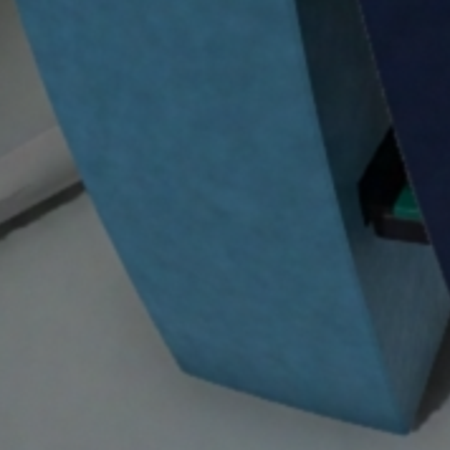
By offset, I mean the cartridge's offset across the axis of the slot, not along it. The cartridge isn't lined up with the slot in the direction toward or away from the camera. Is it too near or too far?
Too far

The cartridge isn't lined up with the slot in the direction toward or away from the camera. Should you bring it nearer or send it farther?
Nearer

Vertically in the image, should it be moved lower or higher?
Higher

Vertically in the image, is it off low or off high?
Low

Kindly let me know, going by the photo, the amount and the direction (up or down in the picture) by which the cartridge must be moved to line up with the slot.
Up, 1.9 mm
